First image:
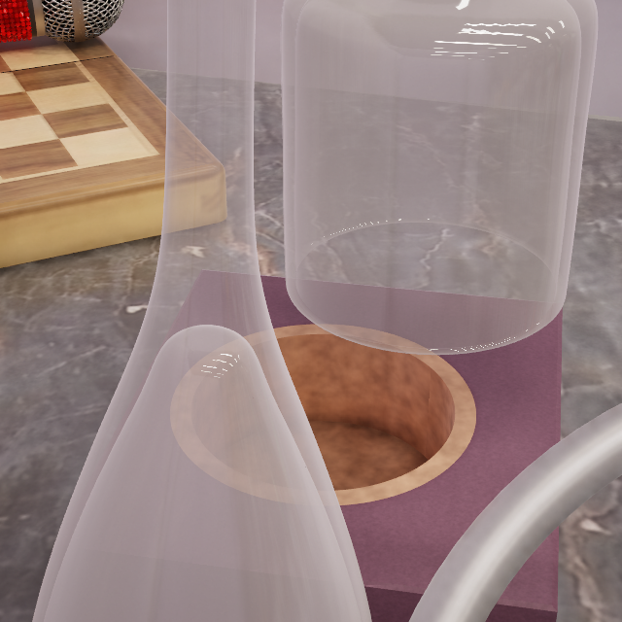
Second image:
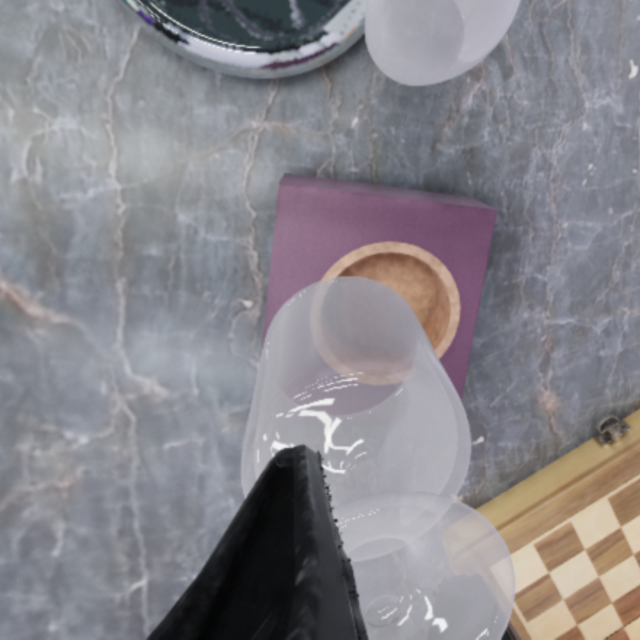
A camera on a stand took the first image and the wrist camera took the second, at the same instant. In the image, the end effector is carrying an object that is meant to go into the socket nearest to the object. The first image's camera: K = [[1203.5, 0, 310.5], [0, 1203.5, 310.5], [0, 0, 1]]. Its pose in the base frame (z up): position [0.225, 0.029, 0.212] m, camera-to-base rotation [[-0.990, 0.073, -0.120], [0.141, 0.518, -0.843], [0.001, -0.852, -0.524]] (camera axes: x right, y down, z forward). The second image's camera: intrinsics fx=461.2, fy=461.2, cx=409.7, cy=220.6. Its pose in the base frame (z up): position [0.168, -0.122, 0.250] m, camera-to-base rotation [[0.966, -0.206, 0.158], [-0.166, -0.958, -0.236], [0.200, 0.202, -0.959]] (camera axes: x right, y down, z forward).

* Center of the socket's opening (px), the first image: (323, 405)
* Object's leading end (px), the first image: (424, 281)
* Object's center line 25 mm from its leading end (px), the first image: (429, 187)
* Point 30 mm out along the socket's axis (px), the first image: (323, 308)
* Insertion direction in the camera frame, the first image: [0.00, 0.85, 0.52]
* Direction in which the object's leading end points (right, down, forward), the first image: [0.00, 0.86, 0.51]
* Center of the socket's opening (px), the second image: (387, 315)
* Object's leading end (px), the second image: (345, 350)
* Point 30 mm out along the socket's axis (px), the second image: (397, 341)
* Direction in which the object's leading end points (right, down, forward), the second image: [-0.21, -0.22, 0.95]
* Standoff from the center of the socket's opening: 40.1 mm
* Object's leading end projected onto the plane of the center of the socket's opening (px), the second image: (340, 313)
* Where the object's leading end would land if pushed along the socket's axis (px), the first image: (416, 414)
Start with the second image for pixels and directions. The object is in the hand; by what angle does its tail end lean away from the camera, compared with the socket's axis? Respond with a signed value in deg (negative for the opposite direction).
1
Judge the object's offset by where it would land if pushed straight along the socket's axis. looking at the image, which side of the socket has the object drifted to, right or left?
left
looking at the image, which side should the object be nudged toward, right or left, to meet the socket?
right
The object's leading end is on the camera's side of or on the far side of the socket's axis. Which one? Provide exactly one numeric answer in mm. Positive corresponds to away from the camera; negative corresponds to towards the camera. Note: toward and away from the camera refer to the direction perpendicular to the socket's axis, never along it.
-8.5
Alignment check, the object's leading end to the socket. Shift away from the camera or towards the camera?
Away
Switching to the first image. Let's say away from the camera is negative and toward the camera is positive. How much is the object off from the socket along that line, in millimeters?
+2.5 mm
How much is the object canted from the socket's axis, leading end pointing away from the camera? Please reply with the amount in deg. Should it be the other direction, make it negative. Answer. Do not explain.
-1
